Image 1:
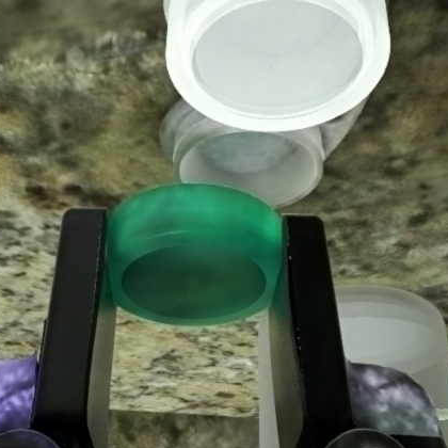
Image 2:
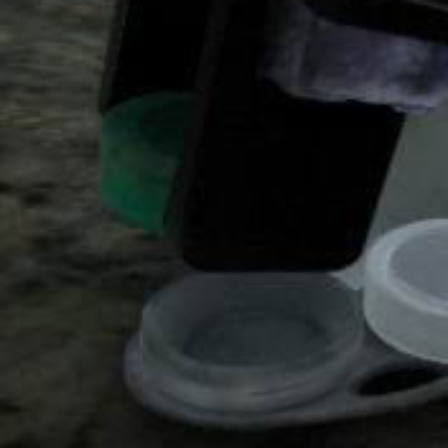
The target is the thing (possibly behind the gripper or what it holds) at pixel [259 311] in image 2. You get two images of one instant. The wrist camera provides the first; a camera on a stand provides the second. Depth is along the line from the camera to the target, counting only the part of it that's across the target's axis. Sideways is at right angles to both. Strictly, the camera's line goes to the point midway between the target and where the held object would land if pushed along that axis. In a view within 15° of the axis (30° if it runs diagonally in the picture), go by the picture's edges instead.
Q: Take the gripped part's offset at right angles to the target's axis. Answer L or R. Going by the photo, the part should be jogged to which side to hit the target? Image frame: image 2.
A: R
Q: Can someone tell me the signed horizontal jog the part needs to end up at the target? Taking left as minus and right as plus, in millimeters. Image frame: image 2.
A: +2 mm
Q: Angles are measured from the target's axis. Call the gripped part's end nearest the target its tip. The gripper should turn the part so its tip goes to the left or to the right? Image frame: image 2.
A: So the tip goes to the right.
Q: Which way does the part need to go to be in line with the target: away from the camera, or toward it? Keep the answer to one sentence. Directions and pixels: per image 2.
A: It needs to go toward the camera.
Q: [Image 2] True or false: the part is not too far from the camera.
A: False
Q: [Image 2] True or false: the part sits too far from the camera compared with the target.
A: True
